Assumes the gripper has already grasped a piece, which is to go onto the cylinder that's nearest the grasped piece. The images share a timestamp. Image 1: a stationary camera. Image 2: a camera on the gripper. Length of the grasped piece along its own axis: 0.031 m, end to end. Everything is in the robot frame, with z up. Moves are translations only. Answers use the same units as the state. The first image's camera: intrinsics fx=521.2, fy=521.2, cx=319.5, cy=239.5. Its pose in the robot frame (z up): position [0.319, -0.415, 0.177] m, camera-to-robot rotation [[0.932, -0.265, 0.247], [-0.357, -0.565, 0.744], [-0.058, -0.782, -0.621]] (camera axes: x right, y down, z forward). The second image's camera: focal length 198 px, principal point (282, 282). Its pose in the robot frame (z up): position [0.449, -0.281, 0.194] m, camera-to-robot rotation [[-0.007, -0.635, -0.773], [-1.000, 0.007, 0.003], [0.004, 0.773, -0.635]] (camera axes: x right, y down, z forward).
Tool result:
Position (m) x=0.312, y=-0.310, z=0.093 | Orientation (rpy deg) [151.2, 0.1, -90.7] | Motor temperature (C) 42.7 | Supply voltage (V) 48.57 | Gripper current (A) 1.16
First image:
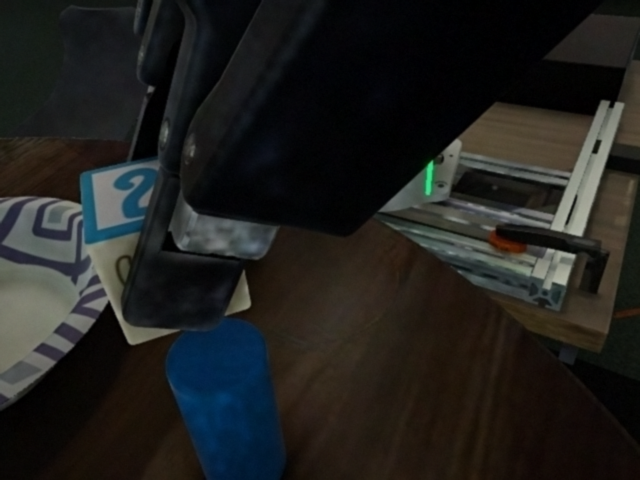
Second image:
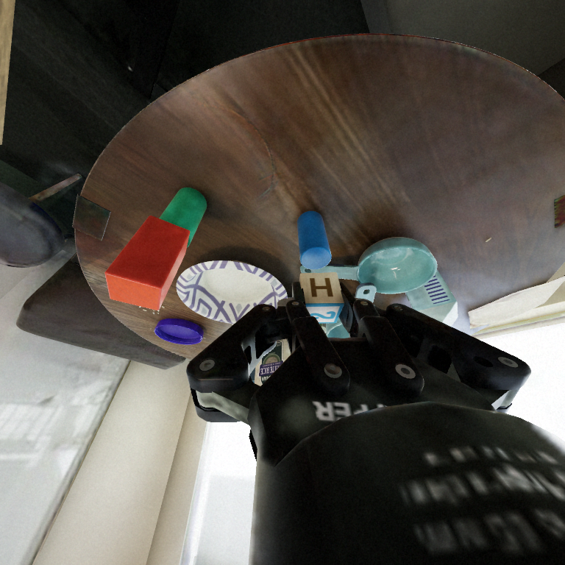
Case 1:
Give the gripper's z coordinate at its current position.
0.093
